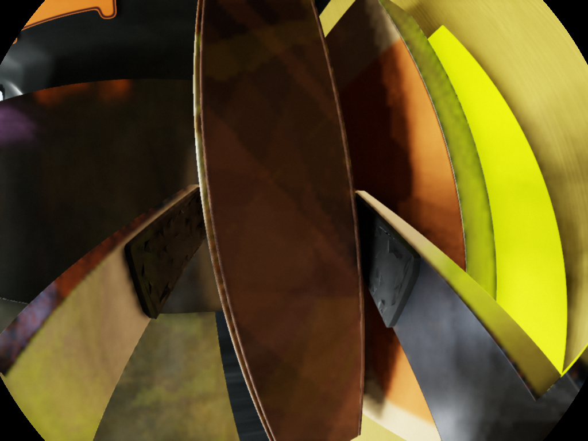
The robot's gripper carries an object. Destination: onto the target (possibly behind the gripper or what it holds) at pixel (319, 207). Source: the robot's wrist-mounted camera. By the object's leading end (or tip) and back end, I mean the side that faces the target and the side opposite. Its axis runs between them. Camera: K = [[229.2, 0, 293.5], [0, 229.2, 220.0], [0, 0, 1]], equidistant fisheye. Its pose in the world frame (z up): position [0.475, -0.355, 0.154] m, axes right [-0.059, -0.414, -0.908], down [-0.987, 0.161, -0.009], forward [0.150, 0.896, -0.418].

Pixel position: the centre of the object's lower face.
(266, 166)
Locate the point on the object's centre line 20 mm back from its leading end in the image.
(234, 170)
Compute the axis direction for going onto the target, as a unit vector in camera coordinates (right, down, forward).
[0.91, 0.01, 0.42]
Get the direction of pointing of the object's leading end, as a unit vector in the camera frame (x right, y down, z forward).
[0.92, -0.16, 0.36]
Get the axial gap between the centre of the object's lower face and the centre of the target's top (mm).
30 mm
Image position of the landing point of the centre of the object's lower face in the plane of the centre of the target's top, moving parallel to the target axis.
(309, 171)
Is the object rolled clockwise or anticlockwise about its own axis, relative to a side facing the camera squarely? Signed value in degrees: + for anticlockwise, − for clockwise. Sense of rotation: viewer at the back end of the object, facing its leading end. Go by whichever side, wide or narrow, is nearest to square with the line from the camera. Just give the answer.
9
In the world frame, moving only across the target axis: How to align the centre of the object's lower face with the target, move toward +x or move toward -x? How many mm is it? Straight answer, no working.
-x, 27 mm
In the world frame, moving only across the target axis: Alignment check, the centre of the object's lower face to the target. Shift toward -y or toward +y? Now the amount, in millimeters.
-y, 10 mm
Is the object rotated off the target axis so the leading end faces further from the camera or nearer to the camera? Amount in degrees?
nearer, 2 degrees
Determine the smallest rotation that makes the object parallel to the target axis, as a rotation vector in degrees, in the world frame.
[5, 9, 0]
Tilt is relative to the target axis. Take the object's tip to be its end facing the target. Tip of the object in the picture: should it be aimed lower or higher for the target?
lower
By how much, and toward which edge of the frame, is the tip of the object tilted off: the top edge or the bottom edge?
10° toward the top edge
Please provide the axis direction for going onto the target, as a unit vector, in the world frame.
[0.00, 0.00, -1.00]
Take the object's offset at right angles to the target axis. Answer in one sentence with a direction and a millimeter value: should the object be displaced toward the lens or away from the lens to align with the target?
It should be displaced 18 mm toward the lens.
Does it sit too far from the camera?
Yes.
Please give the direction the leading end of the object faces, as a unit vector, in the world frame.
[0.16, -0.09, -0.98]
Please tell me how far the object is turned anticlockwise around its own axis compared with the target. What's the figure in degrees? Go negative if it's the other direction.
-11
